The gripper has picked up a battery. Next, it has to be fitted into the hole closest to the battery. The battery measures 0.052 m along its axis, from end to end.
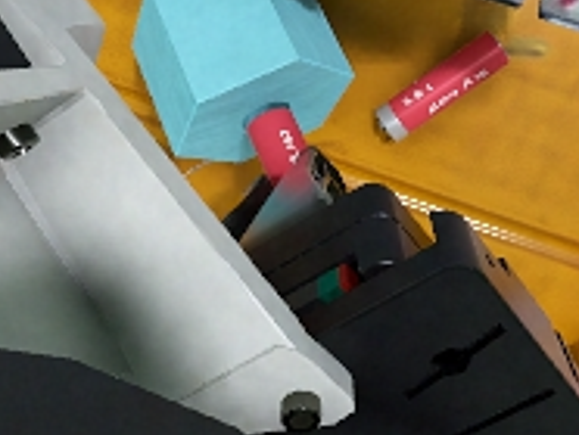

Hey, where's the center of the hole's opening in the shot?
(266, 116)
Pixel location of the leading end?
(268, 119)
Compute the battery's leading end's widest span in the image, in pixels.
49 px
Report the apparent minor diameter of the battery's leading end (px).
19 px
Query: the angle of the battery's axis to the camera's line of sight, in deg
67°
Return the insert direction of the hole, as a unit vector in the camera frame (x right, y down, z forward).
[-0.42, -0.84, 0.33]
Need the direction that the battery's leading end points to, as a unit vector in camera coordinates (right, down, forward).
[-0.43, -0.85, 0.31]
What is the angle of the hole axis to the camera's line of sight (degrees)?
65°
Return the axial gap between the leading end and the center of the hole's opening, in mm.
5.3 mm
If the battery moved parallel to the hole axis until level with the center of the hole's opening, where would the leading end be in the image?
(261, 104)
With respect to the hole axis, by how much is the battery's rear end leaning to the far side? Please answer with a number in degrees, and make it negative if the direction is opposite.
2
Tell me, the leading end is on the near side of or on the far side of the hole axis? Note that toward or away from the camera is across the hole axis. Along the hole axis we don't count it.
Near side
